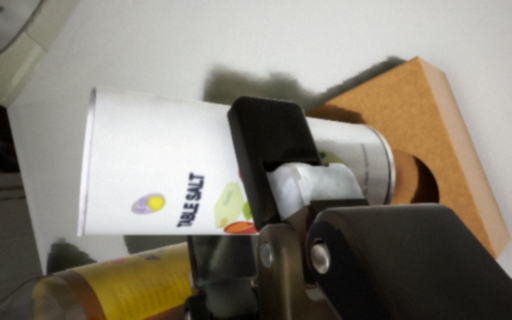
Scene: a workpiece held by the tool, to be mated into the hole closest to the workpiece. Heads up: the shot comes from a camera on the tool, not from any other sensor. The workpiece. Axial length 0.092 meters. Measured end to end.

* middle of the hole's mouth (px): [387, 196]
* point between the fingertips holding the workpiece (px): [231, 143]
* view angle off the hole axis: 21°
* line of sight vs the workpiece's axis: 51°
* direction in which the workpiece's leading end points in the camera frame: [0.91, 0.09, 0.42]
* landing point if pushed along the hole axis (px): [388, 175]
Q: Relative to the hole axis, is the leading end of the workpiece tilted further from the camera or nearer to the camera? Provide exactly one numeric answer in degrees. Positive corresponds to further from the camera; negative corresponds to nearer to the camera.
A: -25
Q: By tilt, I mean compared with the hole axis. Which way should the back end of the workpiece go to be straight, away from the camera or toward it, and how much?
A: Toward the camera, 25 degrees.
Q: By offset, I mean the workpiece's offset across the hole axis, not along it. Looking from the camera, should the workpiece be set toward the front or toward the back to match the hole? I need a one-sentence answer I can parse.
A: It should be set toward the back.
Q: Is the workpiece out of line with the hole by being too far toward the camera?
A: Yes
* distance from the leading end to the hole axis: 9.3 mm
